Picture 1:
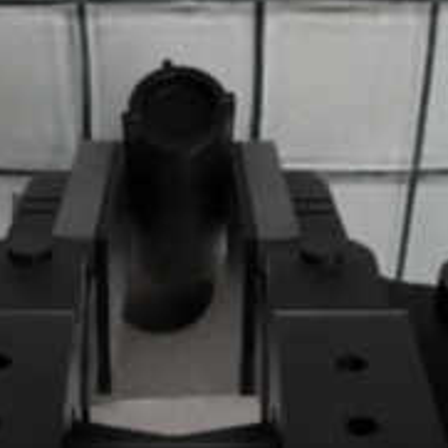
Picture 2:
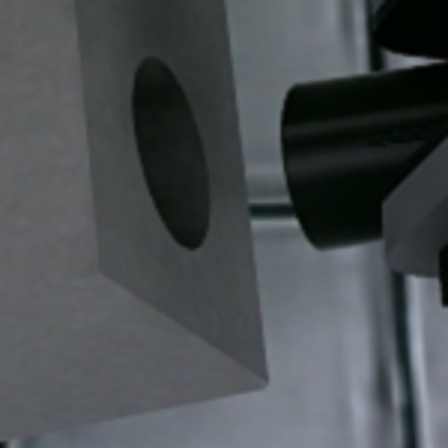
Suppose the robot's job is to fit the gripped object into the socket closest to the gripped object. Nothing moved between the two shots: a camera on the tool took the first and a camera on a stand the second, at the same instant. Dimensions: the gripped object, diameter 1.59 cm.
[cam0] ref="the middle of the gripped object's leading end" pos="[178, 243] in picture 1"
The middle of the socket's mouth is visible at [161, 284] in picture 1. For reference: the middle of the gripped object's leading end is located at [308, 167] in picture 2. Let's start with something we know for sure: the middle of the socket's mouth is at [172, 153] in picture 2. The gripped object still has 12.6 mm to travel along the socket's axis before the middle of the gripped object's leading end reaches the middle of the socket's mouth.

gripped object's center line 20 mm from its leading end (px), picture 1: [178, 185]
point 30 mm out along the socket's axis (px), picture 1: [146, 207]
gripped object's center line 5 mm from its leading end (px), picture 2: [360, 159]
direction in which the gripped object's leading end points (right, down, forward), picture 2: [-0.91, 0.17, 0.38]
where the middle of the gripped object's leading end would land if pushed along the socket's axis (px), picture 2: [183, 196]
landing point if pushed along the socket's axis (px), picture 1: [183, 273]
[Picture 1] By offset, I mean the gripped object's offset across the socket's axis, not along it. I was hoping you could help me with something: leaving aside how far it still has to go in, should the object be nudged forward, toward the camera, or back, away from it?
forward
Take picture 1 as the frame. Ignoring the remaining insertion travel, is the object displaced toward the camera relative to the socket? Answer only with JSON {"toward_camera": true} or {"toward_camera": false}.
{"toward_camera": false}
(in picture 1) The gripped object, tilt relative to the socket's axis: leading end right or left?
left
